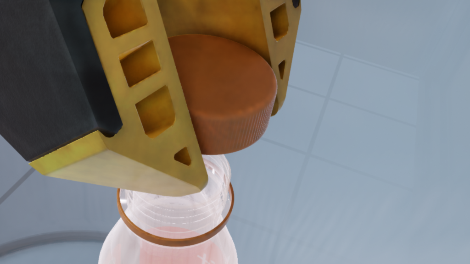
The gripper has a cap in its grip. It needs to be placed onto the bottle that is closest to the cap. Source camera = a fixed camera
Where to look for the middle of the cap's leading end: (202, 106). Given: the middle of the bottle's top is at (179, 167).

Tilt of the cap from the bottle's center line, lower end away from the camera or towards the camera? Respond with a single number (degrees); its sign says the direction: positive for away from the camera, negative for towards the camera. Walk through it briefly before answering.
If it were straight, the cap would be seen about 52° from end-on
It's seen about 51° from end-on
Its back end leans 52 - 51 = 1° towards the camera, so its lower end points away from the camera
Final answer: +1
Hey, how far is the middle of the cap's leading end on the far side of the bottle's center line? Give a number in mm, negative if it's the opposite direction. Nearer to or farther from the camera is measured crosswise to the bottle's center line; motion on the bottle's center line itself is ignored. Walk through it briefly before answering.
Lower end at (202, 106), bottle at (179, 167)
Gap along the axis ≈ 24.6 mm
Pushed straight on, it lands at (195, 164)
Its miss has a component of 4.7 px away from the camera
Scale that way ≈ 2.17 px/mm
Offset = 4.7 / 2.17 = 2.2 mm
Final answer: +2.2
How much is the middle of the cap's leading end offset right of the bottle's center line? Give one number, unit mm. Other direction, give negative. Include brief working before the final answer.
Lower end at (202, 106), bottle at (179, 167)
Gap along the axis ≈ 24.6 mm
Pushed straight on, it lands at (195, 164)
Its miss has a component of 15.5 px right
Scale that way ≈ 3.03 px/mm
Offset = 15.5 / 3.03 = 5.1 mm
Final answer: +5.1
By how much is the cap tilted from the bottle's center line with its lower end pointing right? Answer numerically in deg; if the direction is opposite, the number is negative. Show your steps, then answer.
Lower end at (202, 106)
10 mm back along its center line: (207, 79)
If it were straight, that would be at (206, 79)
The difference has a component of 0.8 px right
At about 3.53 px/mm, that's 0.8 / 3.53 = 0.2 mm
Its back end leans asin(0.2 / 10) = 1° that way, so its lower end points left
Final answer: -1
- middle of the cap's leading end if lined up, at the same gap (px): (185, 109)
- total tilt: 2 degrees
